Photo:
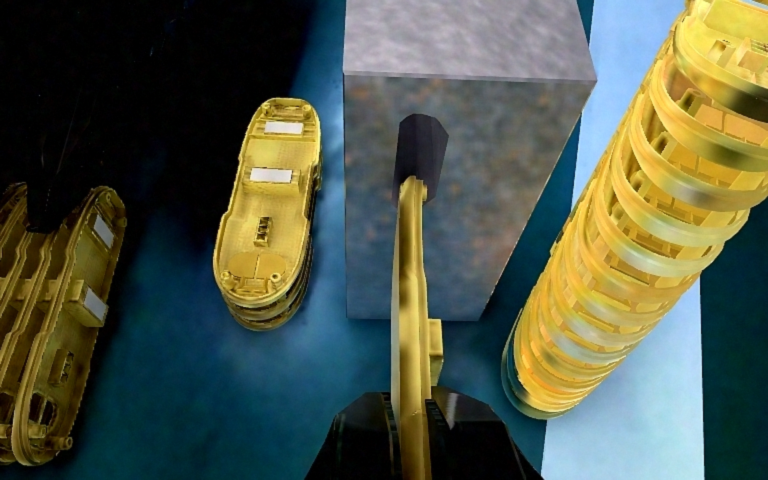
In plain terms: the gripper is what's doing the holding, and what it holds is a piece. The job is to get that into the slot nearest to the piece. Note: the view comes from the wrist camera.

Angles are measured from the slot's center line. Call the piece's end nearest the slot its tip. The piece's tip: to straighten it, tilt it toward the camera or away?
Toward, by 8°.

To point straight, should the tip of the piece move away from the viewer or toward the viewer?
toward

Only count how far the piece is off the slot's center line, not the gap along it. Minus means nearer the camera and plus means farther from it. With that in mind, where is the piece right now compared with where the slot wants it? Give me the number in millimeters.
+9.9 mm

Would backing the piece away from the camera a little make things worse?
Yes

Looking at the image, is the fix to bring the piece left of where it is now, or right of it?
The fix is to bring it right.

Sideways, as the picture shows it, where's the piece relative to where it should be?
Too far left
